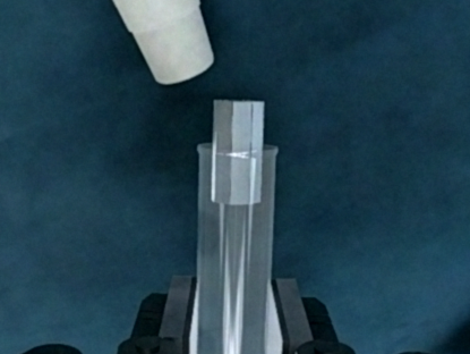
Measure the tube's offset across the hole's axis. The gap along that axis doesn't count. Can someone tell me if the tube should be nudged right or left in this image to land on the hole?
It should be nudged left.
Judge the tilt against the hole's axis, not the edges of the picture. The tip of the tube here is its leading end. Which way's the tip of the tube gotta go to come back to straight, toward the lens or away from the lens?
Toward
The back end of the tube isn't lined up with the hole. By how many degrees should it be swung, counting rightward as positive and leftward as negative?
+22°
